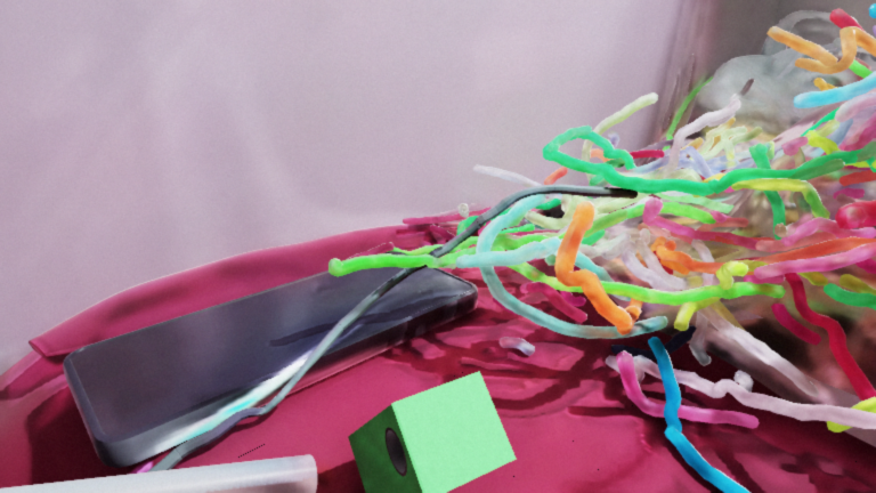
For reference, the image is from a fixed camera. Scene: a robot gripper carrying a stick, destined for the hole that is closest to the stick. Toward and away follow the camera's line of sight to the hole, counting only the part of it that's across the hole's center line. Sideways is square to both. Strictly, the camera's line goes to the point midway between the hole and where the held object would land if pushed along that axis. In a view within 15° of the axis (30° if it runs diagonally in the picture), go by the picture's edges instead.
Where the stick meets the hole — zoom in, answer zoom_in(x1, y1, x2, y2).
zoom_in(170, 123, 540, 493)
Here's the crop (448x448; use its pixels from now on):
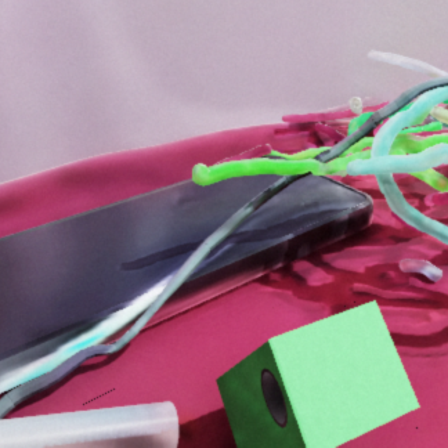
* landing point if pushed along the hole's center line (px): (267, 389)
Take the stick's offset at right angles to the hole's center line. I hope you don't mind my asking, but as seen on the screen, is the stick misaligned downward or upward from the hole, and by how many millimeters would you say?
Upward, 2.1 mm
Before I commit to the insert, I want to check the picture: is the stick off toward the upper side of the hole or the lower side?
It's off toward the upper side in the picture.
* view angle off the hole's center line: 72°
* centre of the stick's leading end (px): (169, 428)
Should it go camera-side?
Yes.
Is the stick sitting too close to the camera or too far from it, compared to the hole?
Too far
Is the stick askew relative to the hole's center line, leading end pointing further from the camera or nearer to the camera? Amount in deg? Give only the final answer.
11° further
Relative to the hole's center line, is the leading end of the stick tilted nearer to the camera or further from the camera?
further
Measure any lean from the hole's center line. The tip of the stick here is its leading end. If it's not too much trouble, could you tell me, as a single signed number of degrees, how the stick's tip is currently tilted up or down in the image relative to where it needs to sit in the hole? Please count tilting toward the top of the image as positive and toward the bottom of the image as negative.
-13°
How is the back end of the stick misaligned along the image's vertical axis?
Tilted up
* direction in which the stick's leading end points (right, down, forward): [0.84, 0.10, 0.53]
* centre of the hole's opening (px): (273, 397)
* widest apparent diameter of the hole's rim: 54 px
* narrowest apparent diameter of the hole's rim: 16 px
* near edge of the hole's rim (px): (281, 394)
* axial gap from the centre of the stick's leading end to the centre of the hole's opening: 21.3 mm
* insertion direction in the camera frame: [0.86, -0.19, 0.47]
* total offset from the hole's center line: 3.1 mm
